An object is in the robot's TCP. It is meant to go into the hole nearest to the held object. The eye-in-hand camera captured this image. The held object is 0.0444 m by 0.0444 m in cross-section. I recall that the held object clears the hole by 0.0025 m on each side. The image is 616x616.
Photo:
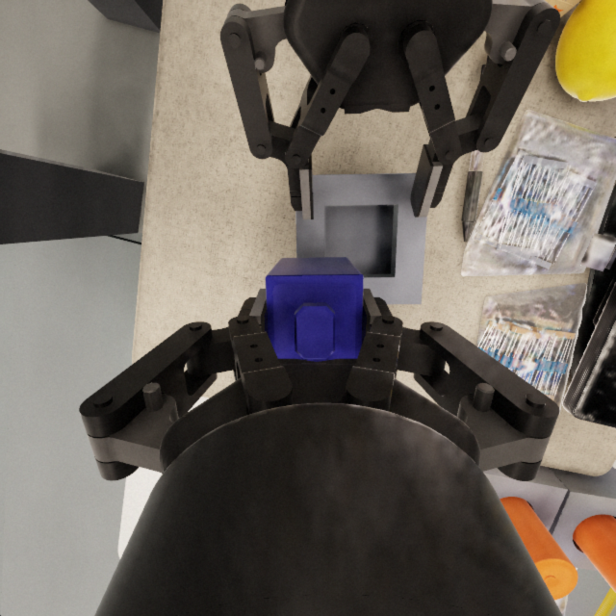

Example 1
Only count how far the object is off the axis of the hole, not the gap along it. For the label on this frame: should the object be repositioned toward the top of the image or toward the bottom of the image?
Top
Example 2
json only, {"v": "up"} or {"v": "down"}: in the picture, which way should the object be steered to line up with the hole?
{"v": "up"}
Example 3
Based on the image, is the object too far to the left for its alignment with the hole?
Yes
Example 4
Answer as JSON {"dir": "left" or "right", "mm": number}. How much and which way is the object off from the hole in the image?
{"dir": "left", "mm": 31}
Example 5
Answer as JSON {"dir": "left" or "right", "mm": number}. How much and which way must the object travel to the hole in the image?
{"dir": "right", "mm": 31}
